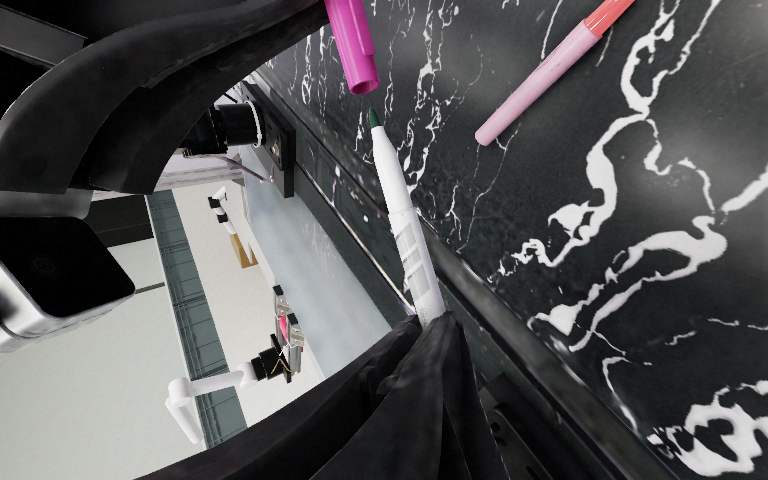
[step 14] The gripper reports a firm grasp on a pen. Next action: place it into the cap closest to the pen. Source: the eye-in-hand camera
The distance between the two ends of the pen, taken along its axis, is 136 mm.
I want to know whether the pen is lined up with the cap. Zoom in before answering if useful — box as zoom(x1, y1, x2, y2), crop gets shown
zoom(320, 60, 460, 200)
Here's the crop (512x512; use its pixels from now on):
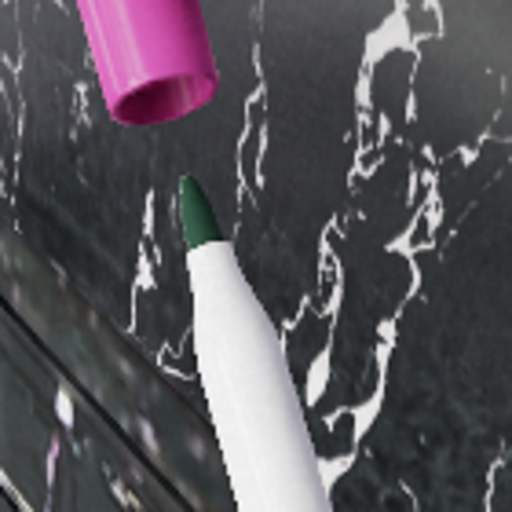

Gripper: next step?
Move the pen 3.4 mm farther from the camera. Then guide it straight in.
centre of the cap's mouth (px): x=165, y=100
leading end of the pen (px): x=186, y=175
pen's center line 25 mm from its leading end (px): x=264, y=438
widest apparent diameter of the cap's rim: 98 px
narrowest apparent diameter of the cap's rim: 38 px
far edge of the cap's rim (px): x=169, y=118
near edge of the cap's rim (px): x=159, y=80
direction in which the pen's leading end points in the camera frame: [-0.29, -0.95, -0.10]
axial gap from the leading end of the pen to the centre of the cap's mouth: 8.3 mm
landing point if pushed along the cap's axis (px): x=161, y=86
